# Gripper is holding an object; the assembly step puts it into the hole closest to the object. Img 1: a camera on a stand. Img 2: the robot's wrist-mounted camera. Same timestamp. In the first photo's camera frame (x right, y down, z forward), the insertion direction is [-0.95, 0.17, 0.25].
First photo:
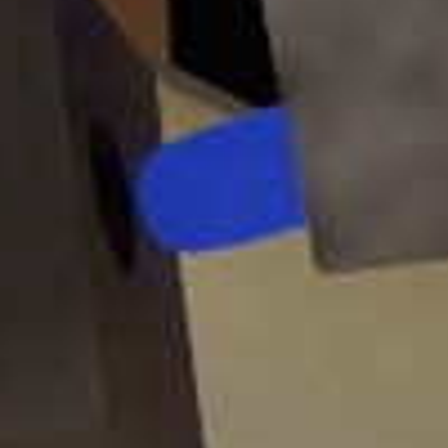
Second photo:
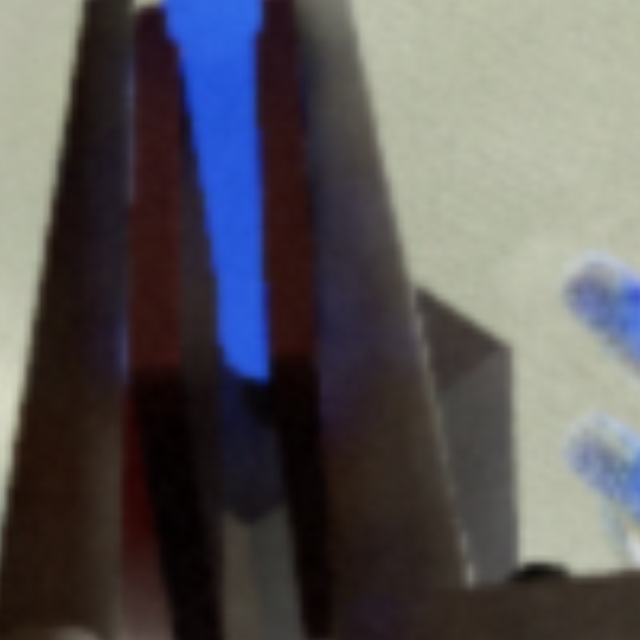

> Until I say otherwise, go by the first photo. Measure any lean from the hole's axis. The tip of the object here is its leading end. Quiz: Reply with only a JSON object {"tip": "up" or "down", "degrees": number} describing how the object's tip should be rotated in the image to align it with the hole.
{"tip": "up", "degrees": 4}
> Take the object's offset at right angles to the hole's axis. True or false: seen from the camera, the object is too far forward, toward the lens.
False
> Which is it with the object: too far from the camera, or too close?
Too far from the camera, 3 mm.
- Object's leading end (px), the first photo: [147, 207]
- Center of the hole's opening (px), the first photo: [112, 194]
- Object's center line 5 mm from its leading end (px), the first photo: [237, 181]
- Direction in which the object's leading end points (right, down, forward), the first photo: [-0.93, 0.23, 0.27]
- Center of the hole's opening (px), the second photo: [296, 390]
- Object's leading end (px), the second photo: [265, 360]
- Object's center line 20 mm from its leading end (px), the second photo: [237, 169]
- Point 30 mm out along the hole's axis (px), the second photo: [263, 76]
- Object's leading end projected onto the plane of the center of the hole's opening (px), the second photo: [266, 370]
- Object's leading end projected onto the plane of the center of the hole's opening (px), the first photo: [128, 211]
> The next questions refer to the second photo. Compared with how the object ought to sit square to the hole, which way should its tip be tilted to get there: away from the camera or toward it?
Toward it
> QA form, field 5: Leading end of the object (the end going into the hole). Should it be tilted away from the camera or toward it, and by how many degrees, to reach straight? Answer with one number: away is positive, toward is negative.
-4°
